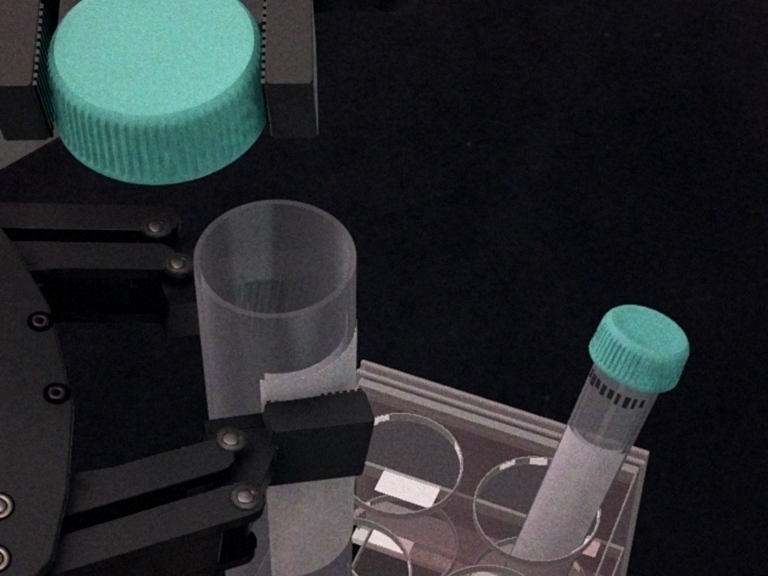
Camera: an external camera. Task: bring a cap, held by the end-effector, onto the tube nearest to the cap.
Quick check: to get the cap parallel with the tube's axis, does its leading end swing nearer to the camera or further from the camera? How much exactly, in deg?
3 degrees nearer
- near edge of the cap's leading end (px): (168, 185)
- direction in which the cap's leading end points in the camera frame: [0.01, 0.62, 0.78]
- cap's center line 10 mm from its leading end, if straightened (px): (157, 57)
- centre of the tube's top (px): (274, 256)
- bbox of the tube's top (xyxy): [193, 198, 356, 318]
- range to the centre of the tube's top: 31.7 cm
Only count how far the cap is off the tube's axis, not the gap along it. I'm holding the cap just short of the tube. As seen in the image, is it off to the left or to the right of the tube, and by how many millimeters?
To the left, 16.2 mm
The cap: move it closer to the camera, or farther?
Closer
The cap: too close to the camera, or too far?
Too far
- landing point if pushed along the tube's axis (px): (179, 248)
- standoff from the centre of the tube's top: 33.2 mm
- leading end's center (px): (163, 105)
